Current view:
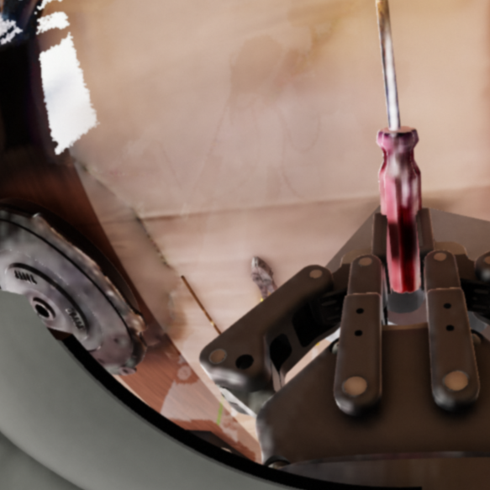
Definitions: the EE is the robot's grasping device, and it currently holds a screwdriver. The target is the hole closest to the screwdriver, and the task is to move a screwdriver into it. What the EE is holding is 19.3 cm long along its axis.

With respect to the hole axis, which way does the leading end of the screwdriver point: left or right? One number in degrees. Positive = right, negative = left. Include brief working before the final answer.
Leading end at [405, 285]
50 mm back along its center line: [400, 200]
If it were straight, that would be at [399, 210]
The difference has a component of 1.4 px right
At about 2.17 px/mm, that's 1.4 / 2.17 = 0.6 mm
Its rear end leans asin(0.6 / 50) = 1° that way, so its leading end points left
Answer: -1
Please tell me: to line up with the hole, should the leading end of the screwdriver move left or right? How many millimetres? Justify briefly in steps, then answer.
Leading end at [405, 285], hole at [403, 296]
Gap along the axis ≈ 3.0 mm
Pushed straight in, it lands at [405, 289]
Its miss has a component of 3.5 px right
Scale that way ≈ 1.86 px/mm
Offset = 3.5 / 1.86 = 1.9 mm
Answer: Left, 1.9 mm
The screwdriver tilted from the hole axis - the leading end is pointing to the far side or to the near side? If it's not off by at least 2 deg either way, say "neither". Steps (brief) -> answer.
If it were straight, the screwdriver would be seen about 42° from end-on
It's seen about 53° from end-on
Its rear end leans 53 - 42 = 11° to the far side, so its leading end points to the near side
Answer: Near side
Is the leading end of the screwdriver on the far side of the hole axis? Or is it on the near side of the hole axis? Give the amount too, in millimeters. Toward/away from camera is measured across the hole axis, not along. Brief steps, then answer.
Leading end at [405, 285], hole at [403, 296]
Gap along the axis ≈ 3.0 mm
Pushed straight in, it lands at [405, 289]
Its miss has a component of 7.3 px to the far side
Scale that way ≈ 1.38 px/mm
Offset = 7.3 / 1.38 = 5.3 mm
Answer: Far side, 5.3 mm
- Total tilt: 11 deg
